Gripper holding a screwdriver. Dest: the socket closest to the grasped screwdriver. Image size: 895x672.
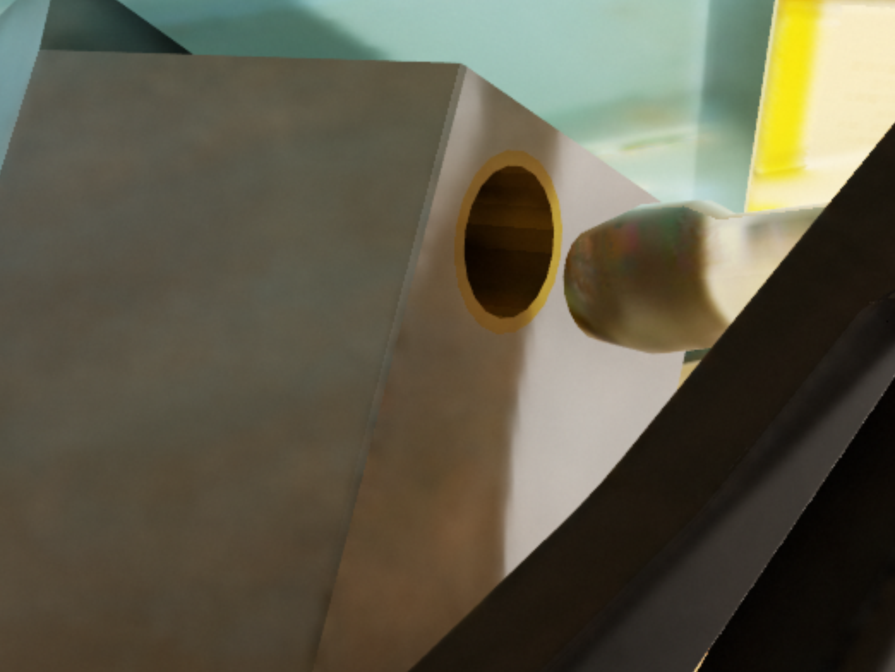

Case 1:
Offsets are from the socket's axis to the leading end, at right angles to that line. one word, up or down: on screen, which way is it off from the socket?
down
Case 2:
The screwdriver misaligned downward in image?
Yes
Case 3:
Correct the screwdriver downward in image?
No
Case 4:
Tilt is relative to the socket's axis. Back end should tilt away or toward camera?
away
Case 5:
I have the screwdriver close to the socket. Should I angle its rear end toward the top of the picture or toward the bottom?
Bottom
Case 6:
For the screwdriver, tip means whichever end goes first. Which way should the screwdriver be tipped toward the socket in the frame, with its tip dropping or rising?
rising
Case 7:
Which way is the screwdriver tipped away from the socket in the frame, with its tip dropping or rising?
dropping
